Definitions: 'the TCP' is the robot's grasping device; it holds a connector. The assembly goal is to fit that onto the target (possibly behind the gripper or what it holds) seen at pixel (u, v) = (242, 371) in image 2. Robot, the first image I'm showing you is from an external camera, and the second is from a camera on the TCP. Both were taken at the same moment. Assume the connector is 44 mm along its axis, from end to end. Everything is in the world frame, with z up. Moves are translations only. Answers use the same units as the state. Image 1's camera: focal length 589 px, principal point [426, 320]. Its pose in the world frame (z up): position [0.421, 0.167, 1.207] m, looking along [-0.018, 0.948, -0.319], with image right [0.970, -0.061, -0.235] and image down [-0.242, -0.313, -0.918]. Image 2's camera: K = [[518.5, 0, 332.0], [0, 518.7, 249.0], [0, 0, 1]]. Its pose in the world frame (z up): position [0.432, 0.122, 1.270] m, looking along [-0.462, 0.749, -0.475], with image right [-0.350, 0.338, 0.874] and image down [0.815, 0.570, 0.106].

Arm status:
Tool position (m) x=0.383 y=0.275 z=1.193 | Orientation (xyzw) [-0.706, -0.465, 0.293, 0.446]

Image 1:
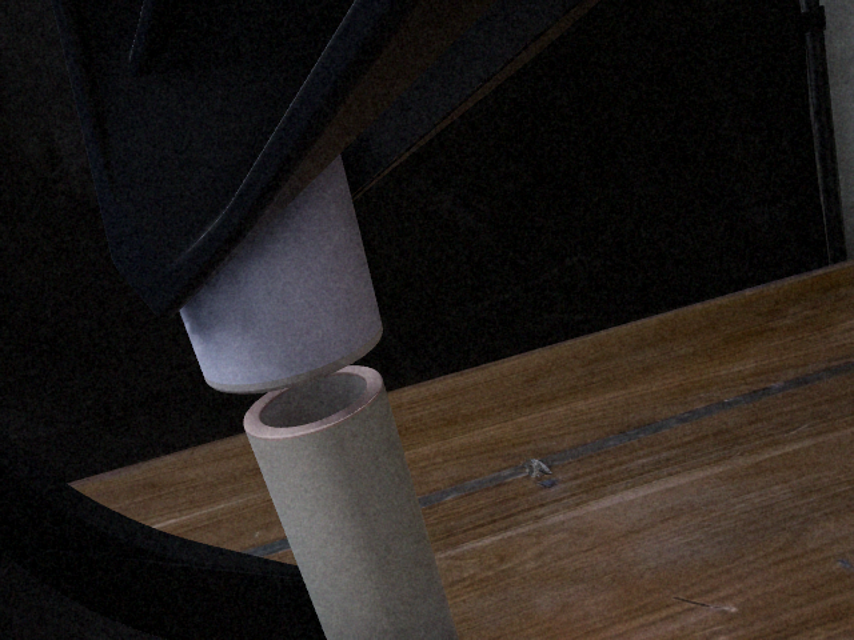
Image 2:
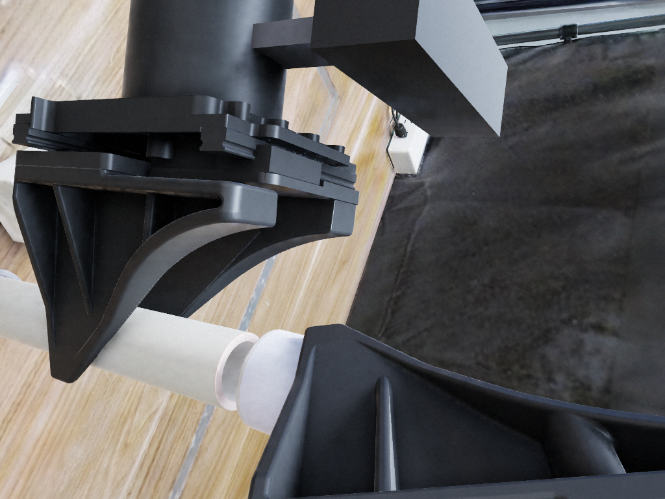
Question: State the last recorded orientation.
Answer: [-0.706, -0.465, 0.293, 0.446]
